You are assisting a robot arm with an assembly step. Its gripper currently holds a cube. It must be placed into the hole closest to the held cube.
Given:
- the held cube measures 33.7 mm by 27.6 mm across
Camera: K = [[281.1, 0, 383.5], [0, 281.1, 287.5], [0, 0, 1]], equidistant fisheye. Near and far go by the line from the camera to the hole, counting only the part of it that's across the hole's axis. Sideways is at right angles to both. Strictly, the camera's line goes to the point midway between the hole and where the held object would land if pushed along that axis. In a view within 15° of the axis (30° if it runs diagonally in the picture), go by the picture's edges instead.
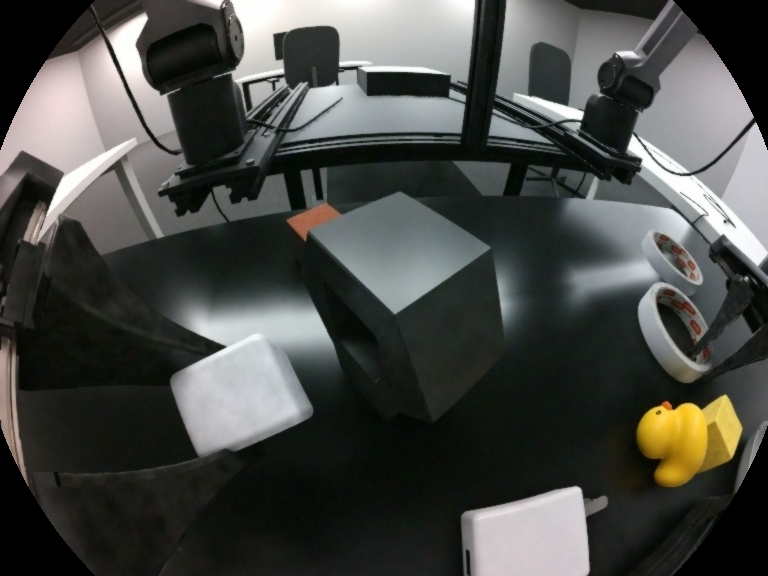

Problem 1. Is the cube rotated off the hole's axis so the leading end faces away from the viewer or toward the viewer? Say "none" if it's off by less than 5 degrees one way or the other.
toward

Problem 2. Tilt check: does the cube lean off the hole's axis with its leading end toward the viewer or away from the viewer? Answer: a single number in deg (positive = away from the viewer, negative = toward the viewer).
-7

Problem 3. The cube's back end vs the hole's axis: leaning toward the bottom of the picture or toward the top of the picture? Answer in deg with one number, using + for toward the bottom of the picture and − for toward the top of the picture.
-6

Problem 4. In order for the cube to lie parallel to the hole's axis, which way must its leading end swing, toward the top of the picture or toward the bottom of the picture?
up

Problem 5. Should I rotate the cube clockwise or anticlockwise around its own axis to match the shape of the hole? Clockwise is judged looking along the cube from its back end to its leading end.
anticlockwise

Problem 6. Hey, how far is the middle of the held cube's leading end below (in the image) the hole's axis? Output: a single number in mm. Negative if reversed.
0.4

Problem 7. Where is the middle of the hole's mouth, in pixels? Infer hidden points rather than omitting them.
(352, 337)

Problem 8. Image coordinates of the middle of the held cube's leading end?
(292, 378)

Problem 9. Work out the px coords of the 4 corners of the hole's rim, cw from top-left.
(322, 277), (379, 339), (379, 388), (335, 336)

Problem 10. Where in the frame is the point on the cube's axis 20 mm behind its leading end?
(239, 402)

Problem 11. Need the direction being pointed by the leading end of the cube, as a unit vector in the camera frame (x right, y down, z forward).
[0.86, -0.42, 0.30]

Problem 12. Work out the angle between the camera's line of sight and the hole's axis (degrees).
76

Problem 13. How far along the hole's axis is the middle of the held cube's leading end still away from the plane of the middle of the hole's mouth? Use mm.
24.3 mm

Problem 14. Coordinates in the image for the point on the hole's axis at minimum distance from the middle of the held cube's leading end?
(291, 376)

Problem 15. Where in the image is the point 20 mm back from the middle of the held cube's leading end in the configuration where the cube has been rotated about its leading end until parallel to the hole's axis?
(241, 409)

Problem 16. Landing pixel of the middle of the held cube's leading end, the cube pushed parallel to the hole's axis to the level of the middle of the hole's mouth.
(353, 338)
